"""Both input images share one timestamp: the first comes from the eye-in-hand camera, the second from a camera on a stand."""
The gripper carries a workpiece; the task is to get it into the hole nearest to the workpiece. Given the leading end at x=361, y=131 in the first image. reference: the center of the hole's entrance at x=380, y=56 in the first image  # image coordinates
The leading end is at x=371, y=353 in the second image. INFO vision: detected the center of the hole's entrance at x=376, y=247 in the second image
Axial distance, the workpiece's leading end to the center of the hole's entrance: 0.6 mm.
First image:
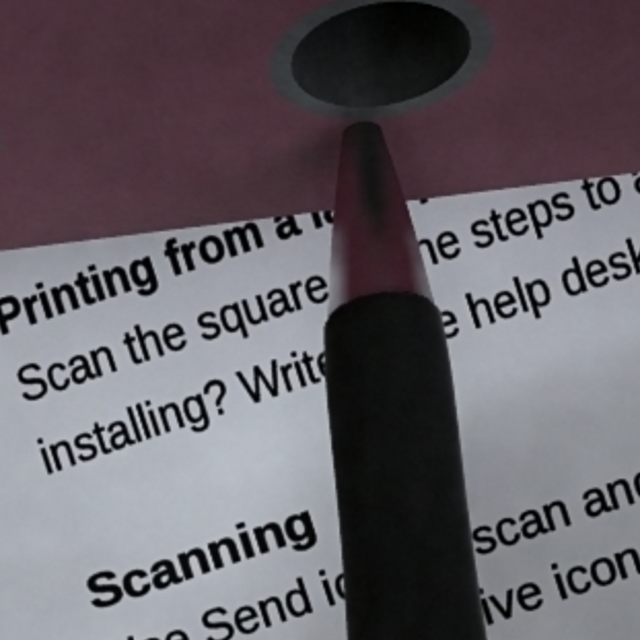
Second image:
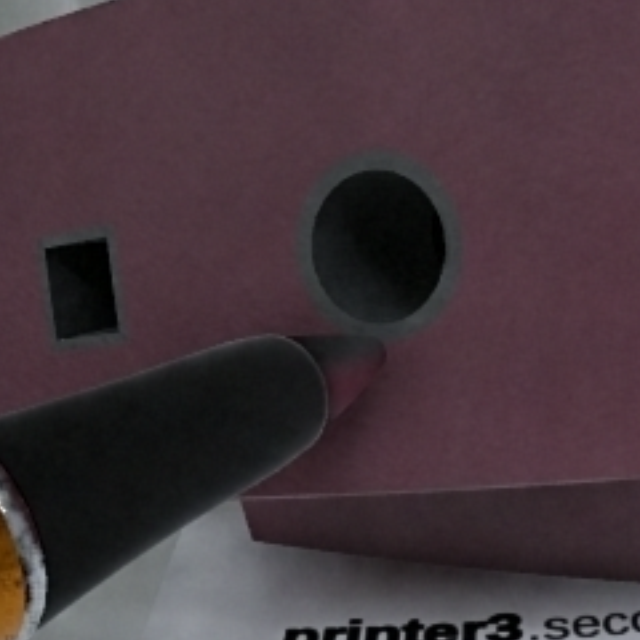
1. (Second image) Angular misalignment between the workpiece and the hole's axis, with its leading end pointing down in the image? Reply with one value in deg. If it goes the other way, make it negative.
-1

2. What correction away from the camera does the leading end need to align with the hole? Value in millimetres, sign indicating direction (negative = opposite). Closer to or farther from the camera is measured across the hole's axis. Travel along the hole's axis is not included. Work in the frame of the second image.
-3.1

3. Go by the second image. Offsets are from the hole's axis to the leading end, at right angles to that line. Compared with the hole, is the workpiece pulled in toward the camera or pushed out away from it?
Pushed out

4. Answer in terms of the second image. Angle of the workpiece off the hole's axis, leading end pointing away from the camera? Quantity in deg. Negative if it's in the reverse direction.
0
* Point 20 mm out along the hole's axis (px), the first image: x=402, y=266
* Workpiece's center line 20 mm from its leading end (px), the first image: x=383, y=335
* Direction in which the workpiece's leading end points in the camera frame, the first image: [-0.04, -0.95, 0.30]
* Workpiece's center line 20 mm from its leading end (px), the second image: x=268, y=399
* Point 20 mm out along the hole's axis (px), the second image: x=270, y=263
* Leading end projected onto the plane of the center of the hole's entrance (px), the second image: x=374, y=352
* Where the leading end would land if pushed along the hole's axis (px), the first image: x=361, y=125
